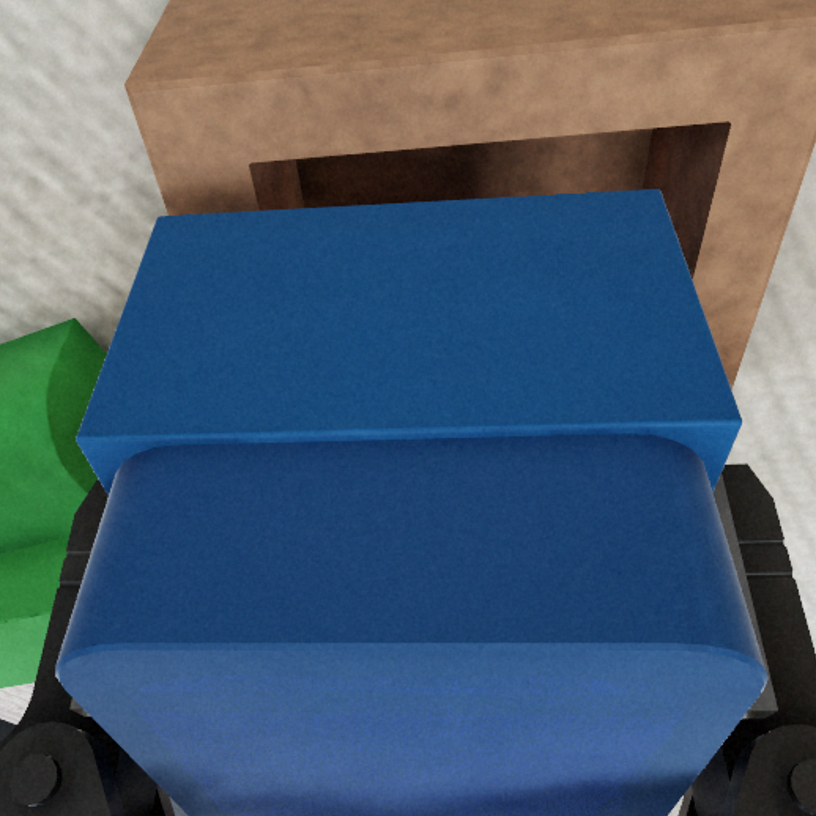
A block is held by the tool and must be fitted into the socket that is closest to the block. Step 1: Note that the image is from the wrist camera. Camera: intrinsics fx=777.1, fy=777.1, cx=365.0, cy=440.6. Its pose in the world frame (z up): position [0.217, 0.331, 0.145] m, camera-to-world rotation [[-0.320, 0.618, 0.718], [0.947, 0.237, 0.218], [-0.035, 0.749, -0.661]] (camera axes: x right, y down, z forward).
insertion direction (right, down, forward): [0.04, -0.75, 0.66]
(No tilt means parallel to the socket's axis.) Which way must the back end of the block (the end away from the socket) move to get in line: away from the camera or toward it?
Toward it
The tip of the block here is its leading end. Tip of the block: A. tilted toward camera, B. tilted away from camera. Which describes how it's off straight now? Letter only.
A
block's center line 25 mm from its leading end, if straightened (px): (412, 510)
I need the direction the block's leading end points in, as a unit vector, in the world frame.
[-0.03, 0.00, -1.00]
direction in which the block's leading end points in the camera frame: [0.04, -0.77, 0.64]
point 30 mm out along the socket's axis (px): (495, 467)
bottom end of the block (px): (412, 379)
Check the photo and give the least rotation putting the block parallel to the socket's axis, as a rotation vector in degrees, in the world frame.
[0, -2, 0]
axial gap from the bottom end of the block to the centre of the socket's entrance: 12.9 mm
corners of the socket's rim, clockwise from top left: (248, 163), (732, 121), (651, 446), (319, 460)
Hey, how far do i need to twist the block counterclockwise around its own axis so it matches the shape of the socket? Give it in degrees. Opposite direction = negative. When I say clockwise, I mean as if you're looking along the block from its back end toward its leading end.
1
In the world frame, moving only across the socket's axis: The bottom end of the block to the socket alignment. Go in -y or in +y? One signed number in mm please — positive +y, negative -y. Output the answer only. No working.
11.0
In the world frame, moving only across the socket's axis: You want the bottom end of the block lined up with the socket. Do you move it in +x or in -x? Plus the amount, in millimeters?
3.7 mm -x
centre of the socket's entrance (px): (481, 327)
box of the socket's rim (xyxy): [248, 121, 732, 460]
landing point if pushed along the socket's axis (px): (411, 325)
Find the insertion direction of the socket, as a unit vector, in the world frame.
[0.00, 0.00, -1.00]
